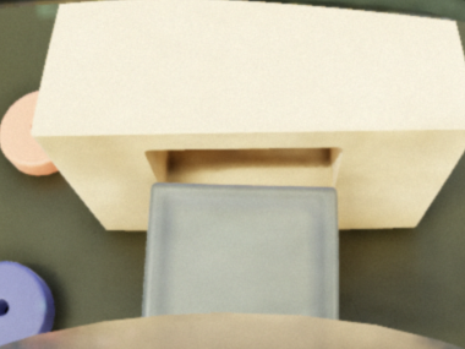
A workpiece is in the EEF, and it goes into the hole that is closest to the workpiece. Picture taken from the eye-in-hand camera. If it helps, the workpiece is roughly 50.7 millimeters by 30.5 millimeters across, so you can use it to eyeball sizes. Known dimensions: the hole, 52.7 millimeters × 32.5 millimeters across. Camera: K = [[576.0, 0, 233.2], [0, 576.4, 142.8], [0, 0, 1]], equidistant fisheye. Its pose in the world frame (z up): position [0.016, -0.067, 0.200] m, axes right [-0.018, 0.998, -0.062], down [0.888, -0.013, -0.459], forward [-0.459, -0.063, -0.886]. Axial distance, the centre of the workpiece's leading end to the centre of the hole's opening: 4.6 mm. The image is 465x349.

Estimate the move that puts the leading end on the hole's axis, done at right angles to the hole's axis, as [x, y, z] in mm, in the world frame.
[0.0, 0.7, 6.8]
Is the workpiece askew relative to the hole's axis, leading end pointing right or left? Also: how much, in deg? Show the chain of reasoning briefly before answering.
Leading end at [244, 198]
30 mm back along its center line: [241, 301]
If it were straight, that would be at [242, 299]
The difference has a component of 1.7 px left
At about 3.62 px/mm, that's 1.7 / 3.62 = 0.5 mm
Its tail end leans asin(0.5 / 30) = 1° that way, so its leading end points right
Final answer: right, 1°
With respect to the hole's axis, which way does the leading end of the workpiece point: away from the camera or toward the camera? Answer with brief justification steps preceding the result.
Leading end at [244, 198]
30 mm back along its center line: [241, 301]
If it were straight, that would be at [242, 299]
The difference has a component of 2.3 px away from the camera
At about 0.73 px/mm, that's 2.3 / 0.73 = 3.2 mm
Its tail end leans asin(3.2 / 30) = 6° that way, so its leading end points toward the camera
Final answer: toward
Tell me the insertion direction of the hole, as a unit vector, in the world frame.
[-1.00, 0.00, 0.00]
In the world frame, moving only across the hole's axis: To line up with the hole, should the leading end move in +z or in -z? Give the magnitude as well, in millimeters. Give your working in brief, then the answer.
Move right ≈ 0.4 mm, along [0.00, 1.00, -0.05]
Move away from the camera ≈ -6.8 mm, along [0.00, -0.05, -1.00]
z: 0.4 × -0.05 + -6.8 × -1.0 = 6.8 mm
Final answer: +z, 6.8 mm
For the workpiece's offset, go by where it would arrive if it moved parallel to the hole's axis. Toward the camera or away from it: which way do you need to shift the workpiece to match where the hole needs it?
Toward
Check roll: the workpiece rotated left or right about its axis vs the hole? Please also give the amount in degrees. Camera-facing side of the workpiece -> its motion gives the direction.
right, 3°
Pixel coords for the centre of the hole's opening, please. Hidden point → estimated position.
[245, 174]
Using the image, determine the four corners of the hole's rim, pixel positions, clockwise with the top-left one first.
[143, 150], [344, 147], [333, 194], [164, 196]
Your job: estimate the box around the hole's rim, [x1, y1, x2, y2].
[143, 147, 344, 196]
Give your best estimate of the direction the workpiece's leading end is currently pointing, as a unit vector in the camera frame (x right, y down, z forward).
[0.03, -0.93, 0.36]
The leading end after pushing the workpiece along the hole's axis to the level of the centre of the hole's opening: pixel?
[244, 184]
